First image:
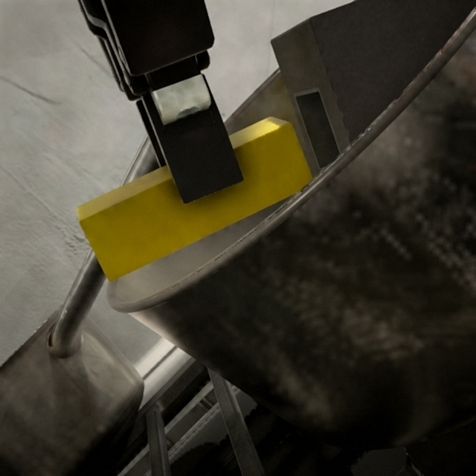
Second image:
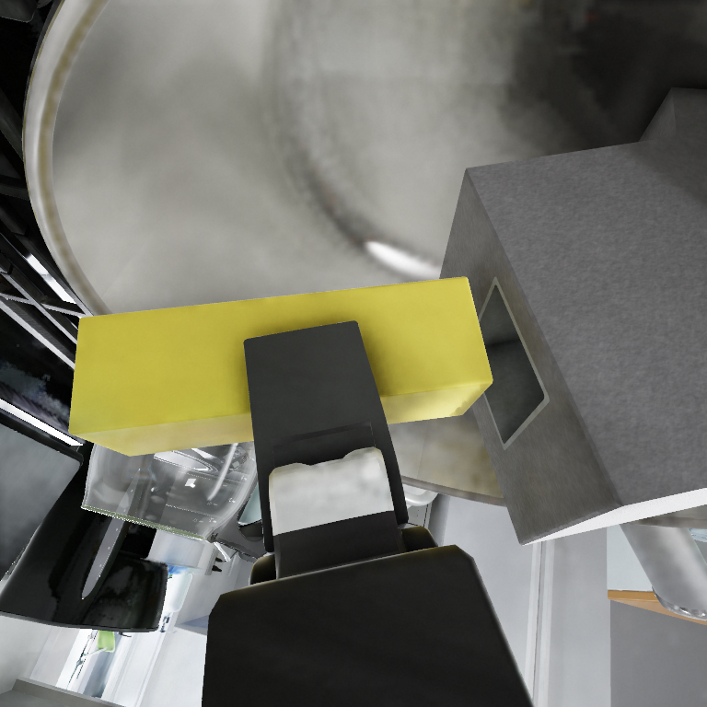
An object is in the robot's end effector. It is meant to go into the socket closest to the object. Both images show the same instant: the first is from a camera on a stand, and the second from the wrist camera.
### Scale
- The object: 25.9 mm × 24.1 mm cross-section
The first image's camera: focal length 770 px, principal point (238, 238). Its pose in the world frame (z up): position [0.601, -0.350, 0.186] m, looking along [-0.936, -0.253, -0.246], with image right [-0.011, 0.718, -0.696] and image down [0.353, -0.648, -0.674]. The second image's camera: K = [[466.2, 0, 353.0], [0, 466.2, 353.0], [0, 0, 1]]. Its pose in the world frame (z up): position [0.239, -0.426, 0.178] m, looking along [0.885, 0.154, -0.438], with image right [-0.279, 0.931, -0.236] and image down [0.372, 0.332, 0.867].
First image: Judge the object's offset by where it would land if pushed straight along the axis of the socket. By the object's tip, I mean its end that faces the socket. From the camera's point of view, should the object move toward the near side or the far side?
Toward the near side.
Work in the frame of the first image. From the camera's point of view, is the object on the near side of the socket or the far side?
The far side.
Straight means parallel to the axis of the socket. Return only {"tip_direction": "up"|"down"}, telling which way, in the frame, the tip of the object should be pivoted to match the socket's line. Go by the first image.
{"tip_direction": "down"}
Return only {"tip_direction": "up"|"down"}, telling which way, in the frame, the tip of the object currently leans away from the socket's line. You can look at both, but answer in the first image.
{"tip_direction": "up"}
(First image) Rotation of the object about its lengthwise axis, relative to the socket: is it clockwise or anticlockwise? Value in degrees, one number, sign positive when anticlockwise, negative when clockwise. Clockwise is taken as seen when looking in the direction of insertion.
-7
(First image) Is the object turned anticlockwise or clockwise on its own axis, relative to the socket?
Clockwise
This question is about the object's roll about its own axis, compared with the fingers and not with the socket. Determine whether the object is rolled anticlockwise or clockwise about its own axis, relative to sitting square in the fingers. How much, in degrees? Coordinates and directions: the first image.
7° clockwise
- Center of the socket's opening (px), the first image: (319, 132)
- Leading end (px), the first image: (292, 148)
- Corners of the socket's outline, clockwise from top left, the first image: (295, 96), (318, 91), (346, 171), (320, 168)
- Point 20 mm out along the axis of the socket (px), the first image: (268, 152)
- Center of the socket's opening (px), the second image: (500, 368)
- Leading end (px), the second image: (465, 350)
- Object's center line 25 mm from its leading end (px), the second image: (356, 362)
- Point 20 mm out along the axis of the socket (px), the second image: (419, 384)
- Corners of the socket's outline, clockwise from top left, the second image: (495, 283), (545, 397), (503, 444), (468, 348)
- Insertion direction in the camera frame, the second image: [0.98, -0.18, 0.08]
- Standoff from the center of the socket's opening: 9 mm
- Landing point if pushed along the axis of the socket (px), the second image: (504, 342)
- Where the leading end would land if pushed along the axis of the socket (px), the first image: (315, 139)
